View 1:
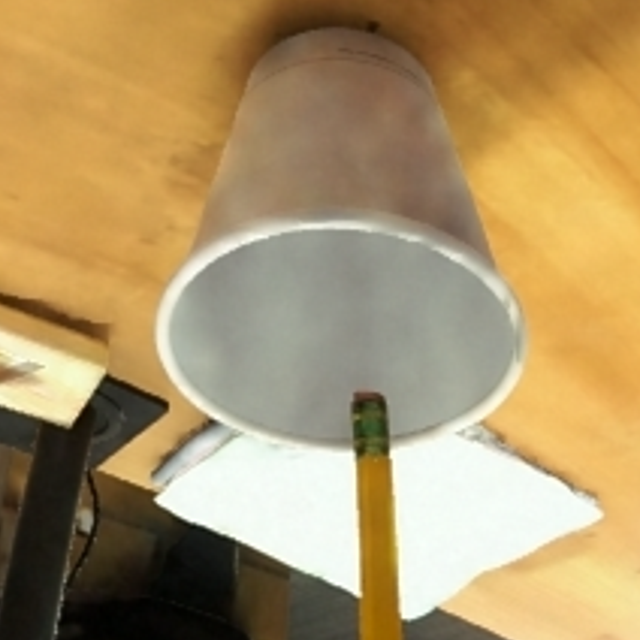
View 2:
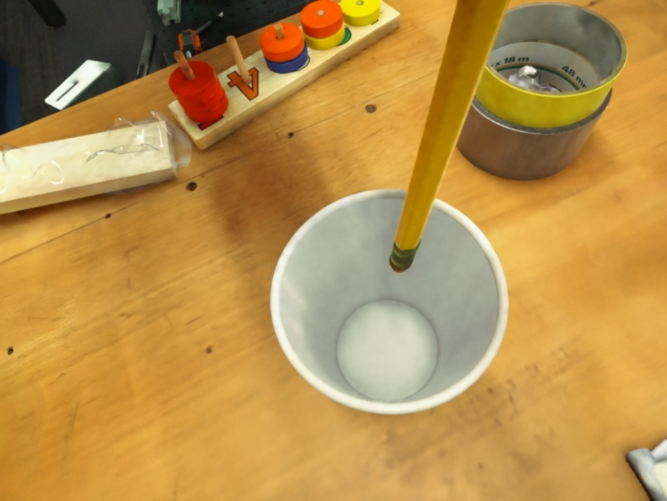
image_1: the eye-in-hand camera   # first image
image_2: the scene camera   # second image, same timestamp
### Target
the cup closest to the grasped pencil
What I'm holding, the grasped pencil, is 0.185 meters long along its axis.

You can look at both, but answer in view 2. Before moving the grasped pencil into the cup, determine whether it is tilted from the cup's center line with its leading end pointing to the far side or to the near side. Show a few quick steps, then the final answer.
Leading end at [400, 265]
50 mm back along its center line: [427, 180]
If it were straight, that would be at [404, 185]
The difference has a component of 5.1 px to the far side
At about 3.29 px/mm, that's 5.1 / 3.29 = 1.6 mm
Its back end leans asin(1.6 / 50) = 2° that way, so its leading end points to the near side
So: near side
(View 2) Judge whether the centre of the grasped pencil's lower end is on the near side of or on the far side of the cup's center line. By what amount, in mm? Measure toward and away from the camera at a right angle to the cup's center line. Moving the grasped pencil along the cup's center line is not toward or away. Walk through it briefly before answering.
View 2: leading end at [400, 265], cup at [384, 286]
View 1: leading end at [368, 392], cup at [340, 355]
Let g be the gap along the axis, d the offset away from view 2's camera, and s the offset to the right in view 2
s ≈ 5.4 mm
In view 2 it looks 7.5 mm out along the axis: 0.36 g + 0.93 d - 0.05 s = 7.5
In view 1 it looks 8.4 mm out along the axis: 0.78 g - 0.22 d + 0.59 s = 8.4
Solving: g = 8.2 mm, d = 5.2 mm
So: 5.2 mm to the far side
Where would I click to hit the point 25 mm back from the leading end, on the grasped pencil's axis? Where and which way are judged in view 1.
[374, 487]
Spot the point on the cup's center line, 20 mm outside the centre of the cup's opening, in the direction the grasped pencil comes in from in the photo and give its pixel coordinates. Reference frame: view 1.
[338, 423]
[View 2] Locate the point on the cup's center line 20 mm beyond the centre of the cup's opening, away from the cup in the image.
[384, 264]
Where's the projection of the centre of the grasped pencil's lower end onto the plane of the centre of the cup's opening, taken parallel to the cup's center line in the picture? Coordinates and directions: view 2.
[399, 274]
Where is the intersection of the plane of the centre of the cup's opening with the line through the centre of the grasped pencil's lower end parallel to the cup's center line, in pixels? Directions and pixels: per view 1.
[368, 365]
